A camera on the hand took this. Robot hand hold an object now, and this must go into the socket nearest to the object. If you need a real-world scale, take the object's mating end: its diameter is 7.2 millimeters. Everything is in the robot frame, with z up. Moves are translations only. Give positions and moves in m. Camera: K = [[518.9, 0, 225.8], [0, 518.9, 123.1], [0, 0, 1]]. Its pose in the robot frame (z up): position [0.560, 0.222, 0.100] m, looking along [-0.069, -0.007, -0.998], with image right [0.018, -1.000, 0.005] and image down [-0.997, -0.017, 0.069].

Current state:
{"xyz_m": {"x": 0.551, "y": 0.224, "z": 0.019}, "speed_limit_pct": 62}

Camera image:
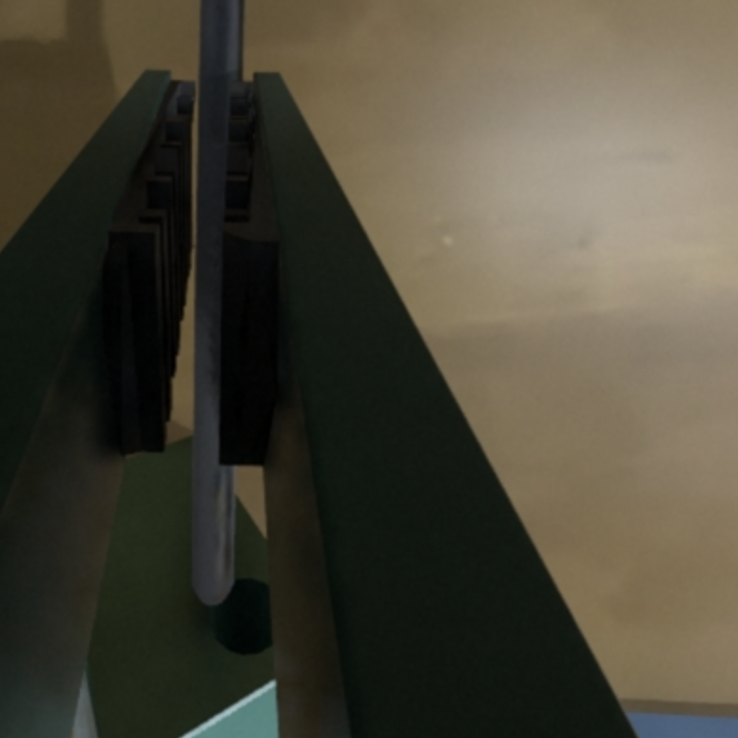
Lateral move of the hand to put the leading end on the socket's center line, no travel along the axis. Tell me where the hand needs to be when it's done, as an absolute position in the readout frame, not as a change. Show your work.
Now at {"x": 0.551, "y": 0.224, "z": 0.019}
Move by {"x": 0.000, "y": -0.006, "z": 0.003}
x: 0.551 + 0.000 = 0.551
y: 0.224 - 0.006 = 0.218
z: 0.019 + 0.003 = 0.022
Answer: {"x": 0.551, "y": 0.218, "z": 0.022}
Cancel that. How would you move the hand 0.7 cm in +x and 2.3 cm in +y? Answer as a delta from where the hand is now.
{"x": 0.007, "y": 0.023, "z": 0.000}
